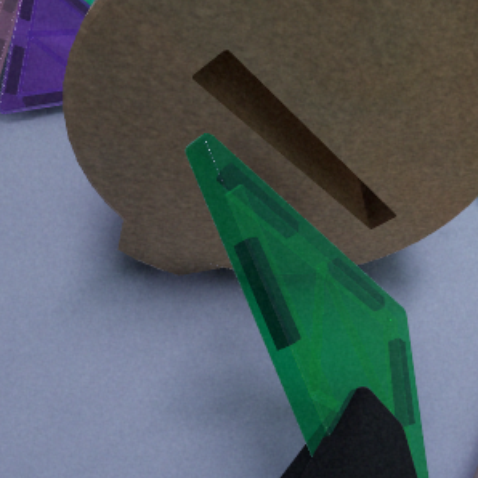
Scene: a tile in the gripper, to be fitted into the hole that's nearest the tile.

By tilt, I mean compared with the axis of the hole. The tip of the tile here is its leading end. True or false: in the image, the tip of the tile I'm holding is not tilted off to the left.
True
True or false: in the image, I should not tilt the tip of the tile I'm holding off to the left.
False
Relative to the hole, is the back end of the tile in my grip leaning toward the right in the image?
No
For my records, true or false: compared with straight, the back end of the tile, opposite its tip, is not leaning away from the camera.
True
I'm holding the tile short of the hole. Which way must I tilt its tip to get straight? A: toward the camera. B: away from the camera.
A
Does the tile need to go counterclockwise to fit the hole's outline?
No
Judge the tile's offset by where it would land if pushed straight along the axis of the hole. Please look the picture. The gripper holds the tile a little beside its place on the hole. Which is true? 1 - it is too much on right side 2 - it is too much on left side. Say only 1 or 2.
2
